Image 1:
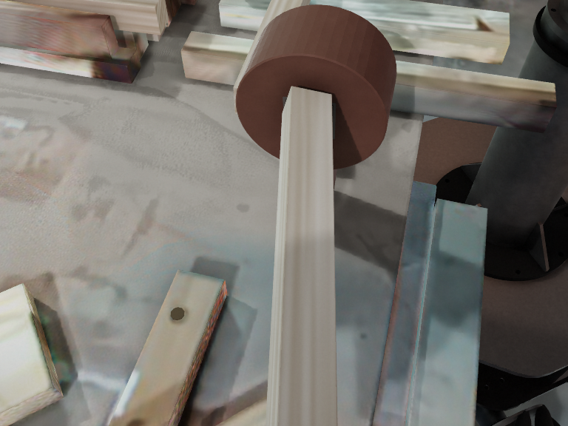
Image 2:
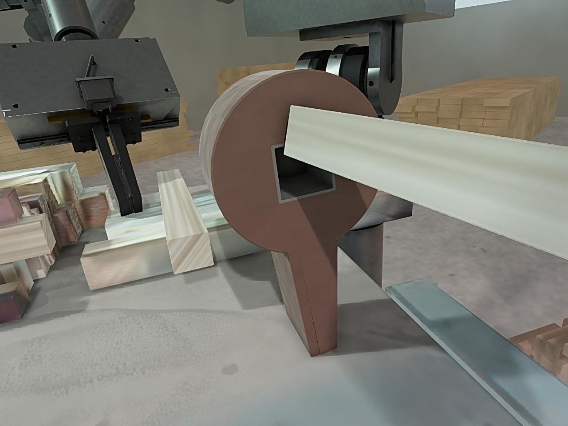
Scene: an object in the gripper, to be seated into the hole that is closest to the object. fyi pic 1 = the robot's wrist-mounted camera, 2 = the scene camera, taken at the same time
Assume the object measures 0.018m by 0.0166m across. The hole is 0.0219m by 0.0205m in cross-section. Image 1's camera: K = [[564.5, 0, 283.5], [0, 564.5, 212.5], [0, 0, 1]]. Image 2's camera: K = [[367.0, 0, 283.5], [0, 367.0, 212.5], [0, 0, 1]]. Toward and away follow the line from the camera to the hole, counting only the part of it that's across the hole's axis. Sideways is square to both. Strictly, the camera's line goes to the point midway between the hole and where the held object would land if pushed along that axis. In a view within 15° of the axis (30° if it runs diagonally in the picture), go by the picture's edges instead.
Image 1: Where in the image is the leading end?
(306, 103)

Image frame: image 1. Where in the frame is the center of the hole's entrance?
(309, 118)

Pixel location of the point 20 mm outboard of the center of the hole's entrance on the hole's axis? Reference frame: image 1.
(299, 149)

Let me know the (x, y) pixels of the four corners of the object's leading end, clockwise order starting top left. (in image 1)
(291, 85), (332, 94), (321, 120), (282, 112)

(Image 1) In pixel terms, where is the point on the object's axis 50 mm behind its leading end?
(304, 196)

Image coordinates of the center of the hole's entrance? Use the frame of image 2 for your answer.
(305, 169)

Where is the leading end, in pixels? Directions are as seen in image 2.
(308, 132)

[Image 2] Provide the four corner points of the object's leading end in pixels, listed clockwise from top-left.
(290, 104), (332, 111), (324, 157), (283, 154)

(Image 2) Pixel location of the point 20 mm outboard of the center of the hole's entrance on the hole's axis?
(327, 182)

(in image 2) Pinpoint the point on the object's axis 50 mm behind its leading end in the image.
(423, 161)

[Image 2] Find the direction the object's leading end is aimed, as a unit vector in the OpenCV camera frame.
[-0.50, -0.31, 0.80]

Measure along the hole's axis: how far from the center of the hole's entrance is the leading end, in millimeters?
6.4 mm

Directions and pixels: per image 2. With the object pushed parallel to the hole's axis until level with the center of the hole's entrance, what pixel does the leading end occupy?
(301, 130)

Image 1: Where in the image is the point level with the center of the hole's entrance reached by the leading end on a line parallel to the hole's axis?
(309, 93)

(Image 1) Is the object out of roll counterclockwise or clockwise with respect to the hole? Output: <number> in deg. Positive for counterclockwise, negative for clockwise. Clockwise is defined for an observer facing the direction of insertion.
-16.7

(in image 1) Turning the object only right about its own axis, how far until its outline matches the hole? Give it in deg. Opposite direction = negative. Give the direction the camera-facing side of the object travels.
-16.7

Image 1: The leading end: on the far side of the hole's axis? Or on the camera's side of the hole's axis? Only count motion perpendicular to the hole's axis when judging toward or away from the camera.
Camera's side
